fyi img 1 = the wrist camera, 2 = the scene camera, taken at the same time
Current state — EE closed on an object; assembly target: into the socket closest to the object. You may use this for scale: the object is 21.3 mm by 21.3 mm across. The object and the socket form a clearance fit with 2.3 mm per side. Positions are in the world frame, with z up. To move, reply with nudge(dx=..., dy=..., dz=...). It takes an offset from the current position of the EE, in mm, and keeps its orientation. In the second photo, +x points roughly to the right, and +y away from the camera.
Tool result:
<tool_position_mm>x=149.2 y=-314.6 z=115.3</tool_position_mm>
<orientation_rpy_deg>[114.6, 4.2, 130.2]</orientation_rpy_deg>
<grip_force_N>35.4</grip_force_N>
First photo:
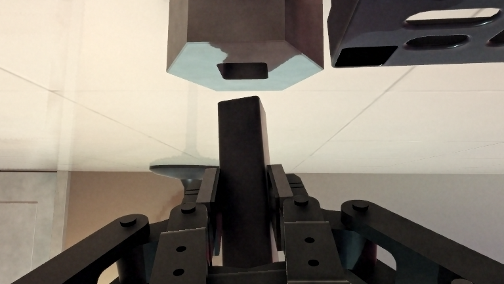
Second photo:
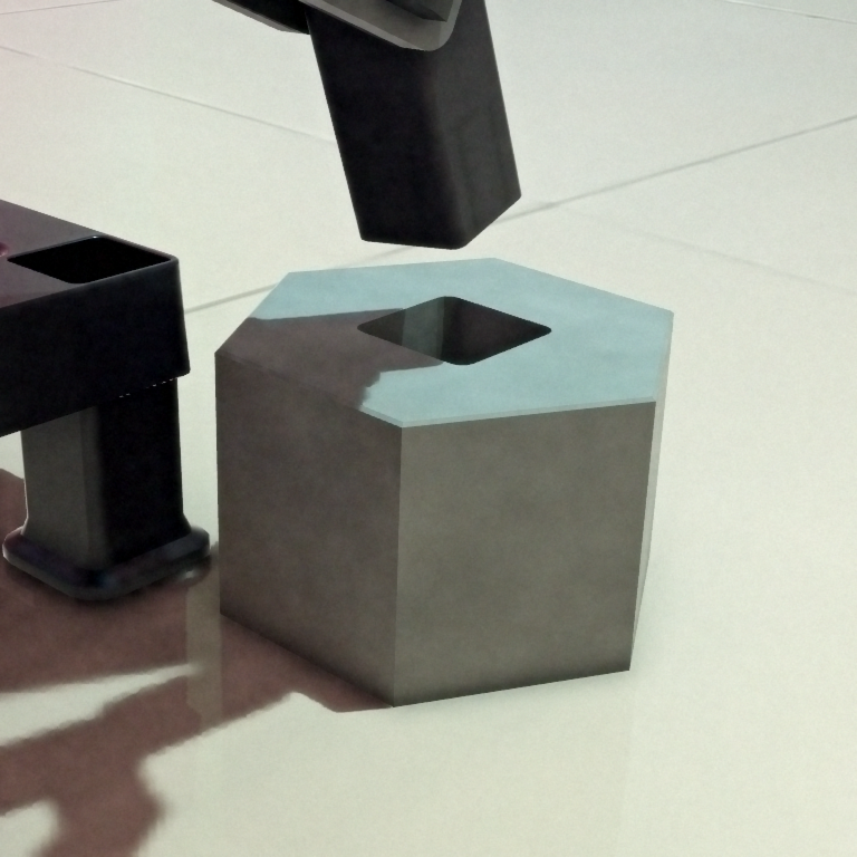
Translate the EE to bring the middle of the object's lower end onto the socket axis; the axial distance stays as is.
nudge(dx=3.3, dy=3.3, dz=0.0)
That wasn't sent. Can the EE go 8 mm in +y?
nudge(dx=0.0, dy=8.0, dz=0.0)
